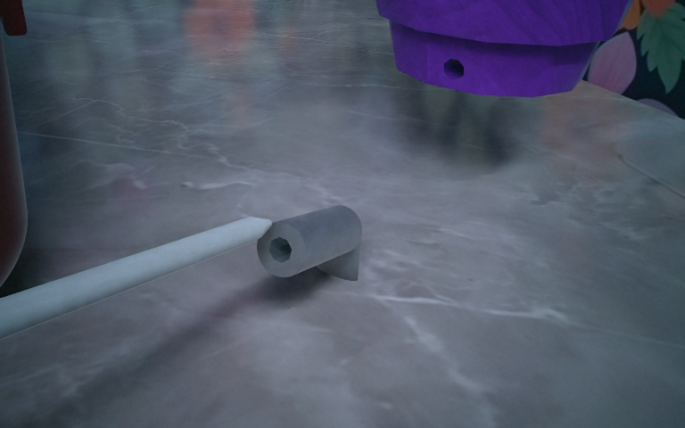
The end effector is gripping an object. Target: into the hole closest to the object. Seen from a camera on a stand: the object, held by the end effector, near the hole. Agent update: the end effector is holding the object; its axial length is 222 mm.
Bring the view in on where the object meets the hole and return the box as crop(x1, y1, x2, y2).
crop(180, 140, 330, 290)
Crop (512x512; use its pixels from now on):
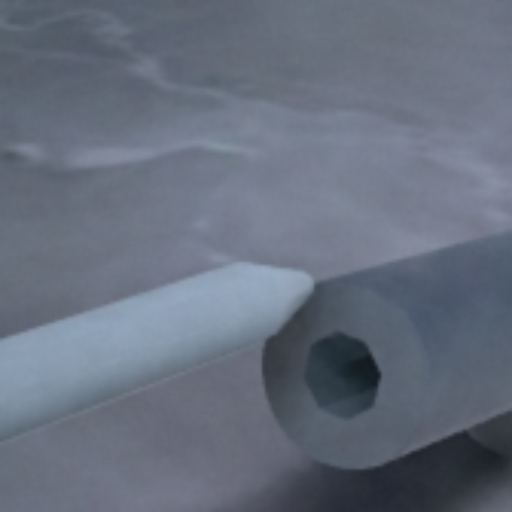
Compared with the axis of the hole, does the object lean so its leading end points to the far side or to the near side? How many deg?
near side, 1°
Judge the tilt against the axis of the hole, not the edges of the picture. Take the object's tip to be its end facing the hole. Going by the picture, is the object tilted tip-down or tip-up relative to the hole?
tip-up
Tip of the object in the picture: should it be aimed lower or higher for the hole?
lower
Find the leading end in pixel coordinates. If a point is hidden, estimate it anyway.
[304, 283]
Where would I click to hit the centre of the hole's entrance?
[342, 375]
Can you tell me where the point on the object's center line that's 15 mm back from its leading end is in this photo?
[190, 324]
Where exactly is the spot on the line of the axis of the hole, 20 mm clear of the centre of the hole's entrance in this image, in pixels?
[193, 427]
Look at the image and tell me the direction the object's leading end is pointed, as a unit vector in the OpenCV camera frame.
[0.45, -0.18, 0.88]
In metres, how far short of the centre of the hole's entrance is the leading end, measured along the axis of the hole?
0.002 m
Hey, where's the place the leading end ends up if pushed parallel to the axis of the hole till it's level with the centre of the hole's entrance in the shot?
[318, 279]
